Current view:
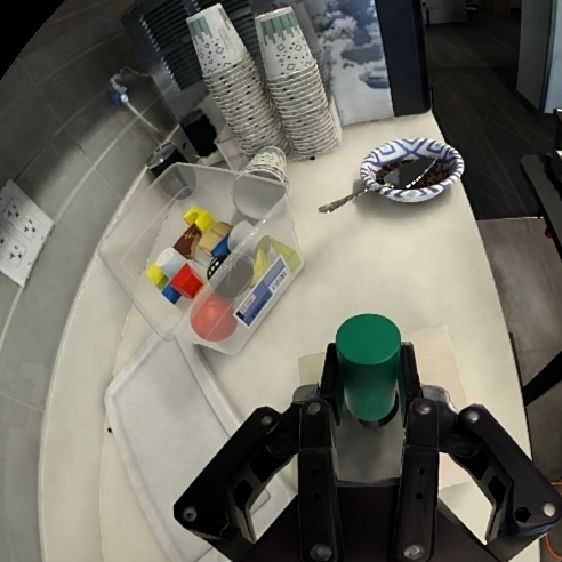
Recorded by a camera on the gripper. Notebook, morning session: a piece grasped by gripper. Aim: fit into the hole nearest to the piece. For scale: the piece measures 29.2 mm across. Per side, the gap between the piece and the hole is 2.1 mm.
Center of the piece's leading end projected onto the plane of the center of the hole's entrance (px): [372, 401]

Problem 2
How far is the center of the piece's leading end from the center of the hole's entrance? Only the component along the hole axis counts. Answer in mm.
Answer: Unclear at this size: about 0 to 18 mm. A closer look would help.

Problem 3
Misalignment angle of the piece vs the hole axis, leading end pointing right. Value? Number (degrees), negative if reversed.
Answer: -9

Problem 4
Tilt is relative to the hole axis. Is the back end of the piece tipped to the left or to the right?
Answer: right
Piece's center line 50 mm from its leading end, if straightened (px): [350, 376]

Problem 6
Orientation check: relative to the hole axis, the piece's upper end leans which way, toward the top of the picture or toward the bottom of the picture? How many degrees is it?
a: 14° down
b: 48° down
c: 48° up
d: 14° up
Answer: d

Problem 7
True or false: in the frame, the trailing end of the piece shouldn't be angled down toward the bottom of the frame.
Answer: False
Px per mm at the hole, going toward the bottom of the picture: 1.5
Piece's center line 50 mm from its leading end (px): [368, 351]

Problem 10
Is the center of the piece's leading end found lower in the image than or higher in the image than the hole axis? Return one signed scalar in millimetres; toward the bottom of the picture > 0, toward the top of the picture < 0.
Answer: 0
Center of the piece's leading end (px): [370, 399]
